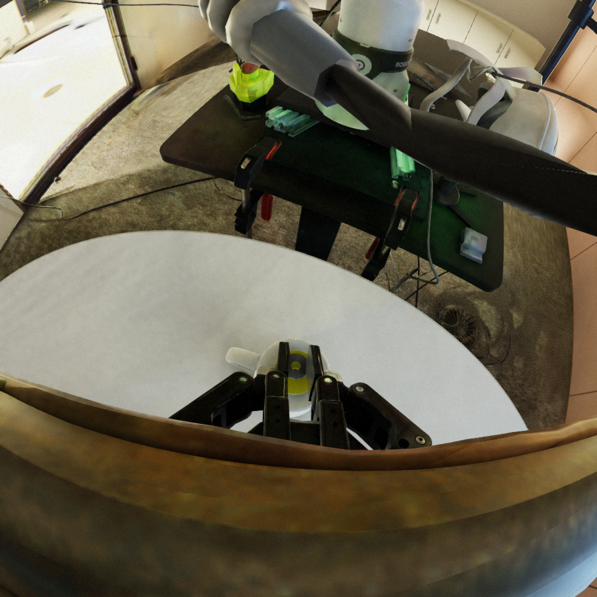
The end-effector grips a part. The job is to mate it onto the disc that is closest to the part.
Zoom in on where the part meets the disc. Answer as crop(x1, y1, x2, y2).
crop(240, 320, 350, 430)
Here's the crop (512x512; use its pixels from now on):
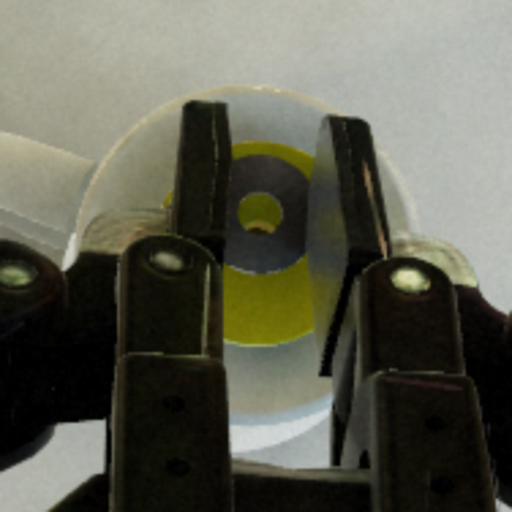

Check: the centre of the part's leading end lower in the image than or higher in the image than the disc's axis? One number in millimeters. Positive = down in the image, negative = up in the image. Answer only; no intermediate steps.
-2

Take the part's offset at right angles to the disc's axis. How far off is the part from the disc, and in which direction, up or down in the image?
2 mm up

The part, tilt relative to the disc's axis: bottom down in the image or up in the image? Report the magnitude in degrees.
Can't tell exactly from this view: probably between 13.0 deg up and 34.0 deg down. A closer look or another angle would help.

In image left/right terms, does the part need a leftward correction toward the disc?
No

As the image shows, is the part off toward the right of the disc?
No

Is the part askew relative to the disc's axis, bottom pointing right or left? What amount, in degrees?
Hard to tell from this view: somewhere between 42.0 deg left and 5.0 deg right. A closer look or another angle would help.
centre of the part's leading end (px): (258, 215)
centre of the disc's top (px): (260, 242)
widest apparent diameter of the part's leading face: 121 px
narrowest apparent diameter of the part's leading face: 116 px
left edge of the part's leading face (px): (198, 214)
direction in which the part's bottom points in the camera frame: [-0.12, 0.40, 0.91]

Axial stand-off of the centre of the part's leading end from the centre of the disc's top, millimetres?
Can't tell exactly from nearly end-on: probably 20 to 46 mm. A side view would help.
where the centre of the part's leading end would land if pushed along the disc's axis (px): (249, 232)
